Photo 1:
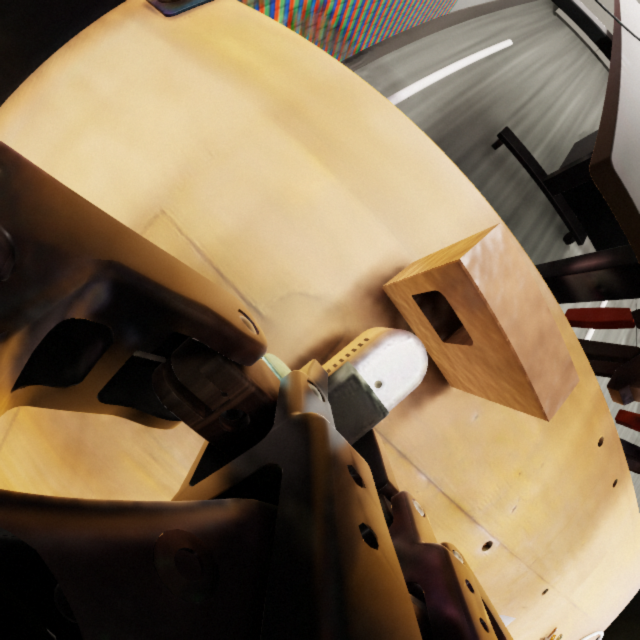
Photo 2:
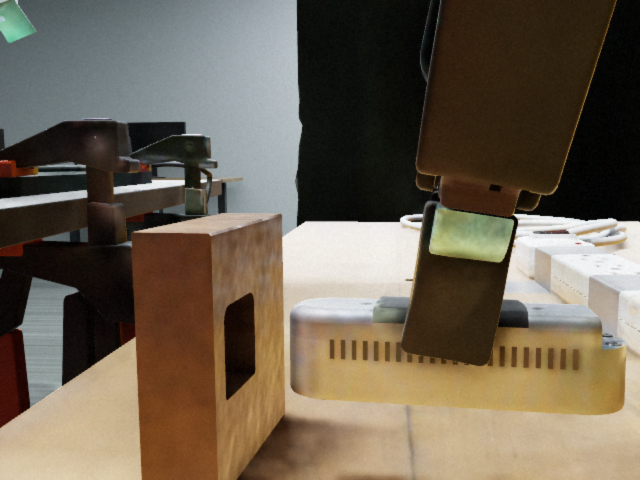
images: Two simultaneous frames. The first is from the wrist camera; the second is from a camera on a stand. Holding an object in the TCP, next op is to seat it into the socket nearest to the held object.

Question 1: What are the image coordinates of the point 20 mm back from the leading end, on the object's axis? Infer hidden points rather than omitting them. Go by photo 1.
(370, 374)
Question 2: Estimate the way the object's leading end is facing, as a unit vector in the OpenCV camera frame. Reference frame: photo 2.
[-0.98, -0.01, 0.20]
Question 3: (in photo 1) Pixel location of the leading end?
(410, 339)
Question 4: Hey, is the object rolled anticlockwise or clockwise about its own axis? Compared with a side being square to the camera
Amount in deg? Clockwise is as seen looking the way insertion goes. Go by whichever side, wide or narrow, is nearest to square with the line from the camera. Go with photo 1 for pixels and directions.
19 degrees clockwise
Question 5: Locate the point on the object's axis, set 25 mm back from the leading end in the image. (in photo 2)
(380, 348)
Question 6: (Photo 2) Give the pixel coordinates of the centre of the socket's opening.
(240, 342)
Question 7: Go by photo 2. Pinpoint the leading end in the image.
(291, 344)
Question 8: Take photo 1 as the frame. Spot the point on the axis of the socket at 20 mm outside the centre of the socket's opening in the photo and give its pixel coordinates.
(405, 351)
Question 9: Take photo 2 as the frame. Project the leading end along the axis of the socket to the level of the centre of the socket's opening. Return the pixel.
(237, 342)
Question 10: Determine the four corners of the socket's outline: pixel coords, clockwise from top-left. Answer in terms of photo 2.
(223, 308), (253, 289), (255, 372), (226, 402)
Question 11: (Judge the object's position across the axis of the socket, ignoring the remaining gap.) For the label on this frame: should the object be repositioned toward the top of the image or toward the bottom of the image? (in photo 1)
Bottom
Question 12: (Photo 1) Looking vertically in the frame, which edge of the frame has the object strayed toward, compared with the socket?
The top edge
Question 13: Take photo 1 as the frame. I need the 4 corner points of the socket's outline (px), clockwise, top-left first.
(410, 295), (439, 289), (476, 346), (443, 342)
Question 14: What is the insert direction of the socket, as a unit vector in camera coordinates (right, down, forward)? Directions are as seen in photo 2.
[-0.98, -0.02, 0.22]
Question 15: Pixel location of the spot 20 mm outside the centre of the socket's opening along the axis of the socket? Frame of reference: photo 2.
(307, 346)
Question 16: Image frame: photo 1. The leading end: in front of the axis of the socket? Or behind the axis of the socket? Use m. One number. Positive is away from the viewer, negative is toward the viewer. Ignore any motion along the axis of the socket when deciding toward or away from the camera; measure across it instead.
-0.002
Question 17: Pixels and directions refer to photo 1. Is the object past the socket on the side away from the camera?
No
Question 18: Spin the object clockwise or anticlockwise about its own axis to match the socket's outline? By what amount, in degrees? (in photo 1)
2 degrees anticlockwise
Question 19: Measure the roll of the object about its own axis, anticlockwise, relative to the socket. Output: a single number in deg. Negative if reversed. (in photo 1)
-2
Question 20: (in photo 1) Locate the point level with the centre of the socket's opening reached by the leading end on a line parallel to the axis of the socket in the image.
(439, 314)
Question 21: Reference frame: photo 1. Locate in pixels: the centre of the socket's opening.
(441, 319)
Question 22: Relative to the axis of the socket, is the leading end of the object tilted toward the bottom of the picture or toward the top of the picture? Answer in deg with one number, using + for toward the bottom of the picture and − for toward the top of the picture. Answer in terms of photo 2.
1
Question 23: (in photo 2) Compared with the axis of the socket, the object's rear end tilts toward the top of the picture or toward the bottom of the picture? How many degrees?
1 degree up
